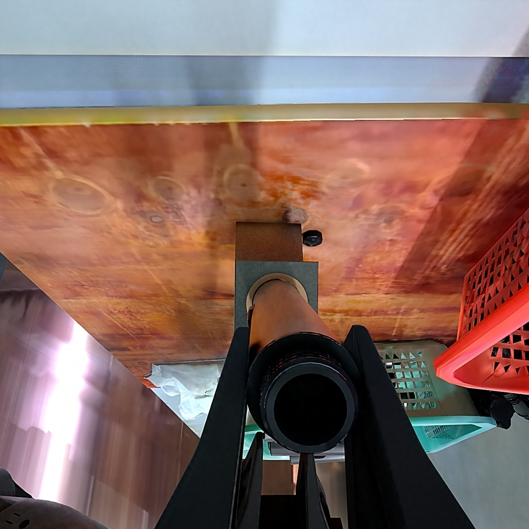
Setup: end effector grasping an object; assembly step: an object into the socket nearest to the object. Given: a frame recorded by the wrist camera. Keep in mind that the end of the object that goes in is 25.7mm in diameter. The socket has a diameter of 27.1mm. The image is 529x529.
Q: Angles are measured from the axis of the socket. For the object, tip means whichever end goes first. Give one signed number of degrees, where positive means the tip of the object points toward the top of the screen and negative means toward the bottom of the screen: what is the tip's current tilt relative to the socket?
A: 4
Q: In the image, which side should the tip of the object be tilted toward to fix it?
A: Left
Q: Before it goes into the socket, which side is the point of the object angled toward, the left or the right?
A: It's angled toward the right.
